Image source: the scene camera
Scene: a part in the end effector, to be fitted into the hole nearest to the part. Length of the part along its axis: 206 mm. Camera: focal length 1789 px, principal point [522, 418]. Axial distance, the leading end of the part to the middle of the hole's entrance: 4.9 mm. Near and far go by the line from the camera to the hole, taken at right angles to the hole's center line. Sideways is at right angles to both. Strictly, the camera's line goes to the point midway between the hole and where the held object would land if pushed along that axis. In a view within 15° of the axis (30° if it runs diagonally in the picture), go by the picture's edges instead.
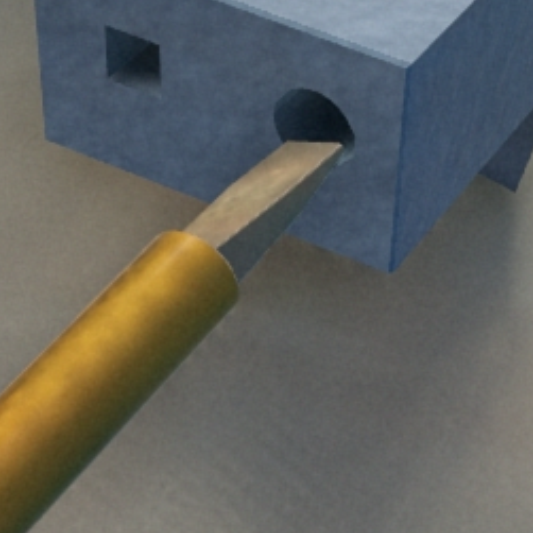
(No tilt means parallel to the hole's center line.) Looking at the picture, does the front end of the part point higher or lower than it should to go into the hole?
higher
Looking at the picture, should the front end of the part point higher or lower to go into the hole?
lower
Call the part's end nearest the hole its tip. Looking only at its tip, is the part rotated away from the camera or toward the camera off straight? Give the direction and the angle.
Toward the camera, 9°
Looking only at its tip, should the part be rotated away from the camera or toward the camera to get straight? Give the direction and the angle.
Away from the camera, 9°
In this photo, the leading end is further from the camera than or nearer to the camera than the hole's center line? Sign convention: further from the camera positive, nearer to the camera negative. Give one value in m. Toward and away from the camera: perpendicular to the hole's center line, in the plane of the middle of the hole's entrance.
-0.0036
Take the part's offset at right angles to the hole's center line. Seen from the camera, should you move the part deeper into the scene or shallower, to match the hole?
Deeper
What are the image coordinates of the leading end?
[315, 146]
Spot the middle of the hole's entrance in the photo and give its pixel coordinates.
[314, 130]
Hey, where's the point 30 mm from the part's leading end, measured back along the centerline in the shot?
[83, 408]
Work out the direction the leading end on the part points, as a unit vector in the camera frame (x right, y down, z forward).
[0.46, -0.68, 0.56]
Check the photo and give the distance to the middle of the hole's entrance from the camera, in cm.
14.8 cm
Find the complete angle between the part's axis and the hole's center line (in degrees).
9 deg
